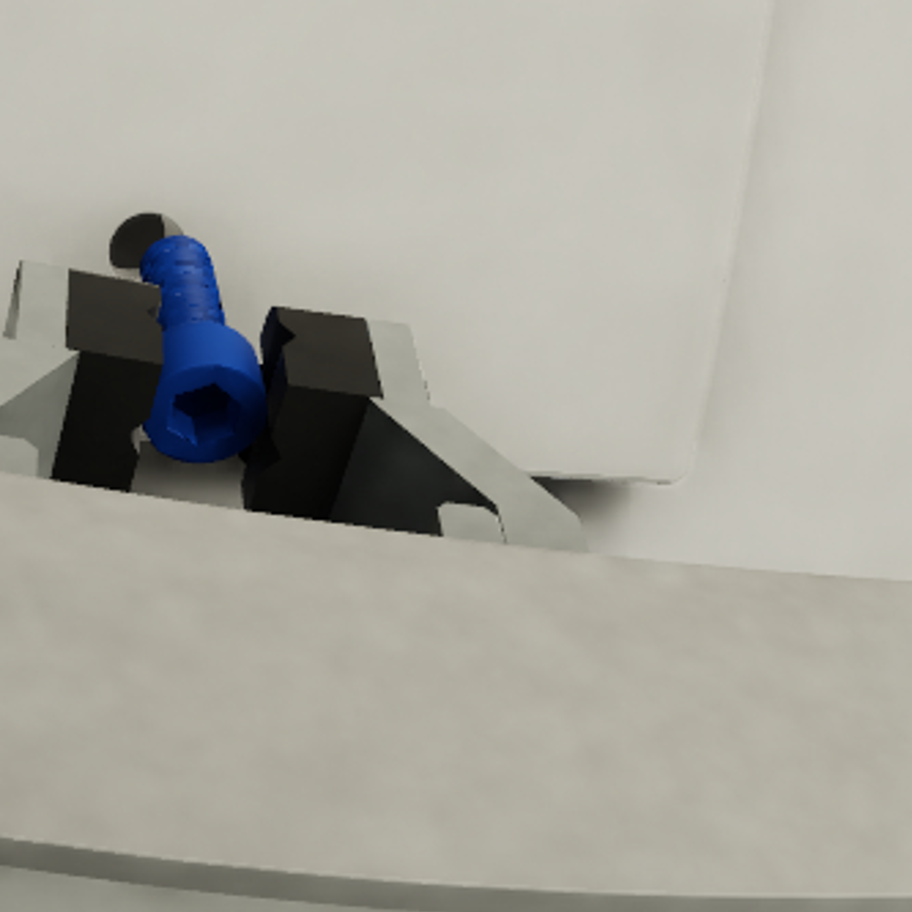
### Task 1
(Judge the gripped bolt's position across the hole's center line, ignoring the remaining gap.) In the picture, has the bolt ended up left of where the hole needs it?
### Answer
No

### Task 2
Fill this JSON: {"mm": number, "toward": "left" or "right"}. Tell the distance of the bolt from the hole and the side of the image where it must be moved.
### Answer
{"mm": 2, "toward": "left"}

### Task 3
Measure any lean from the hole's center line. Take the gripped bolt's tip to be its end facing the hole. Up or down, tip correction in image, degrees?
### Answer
Down 23°

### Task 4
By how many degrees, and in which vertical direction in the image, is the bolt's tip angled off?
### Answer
23° up

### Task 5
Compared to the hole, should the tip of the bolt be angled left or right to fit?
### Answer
Left.
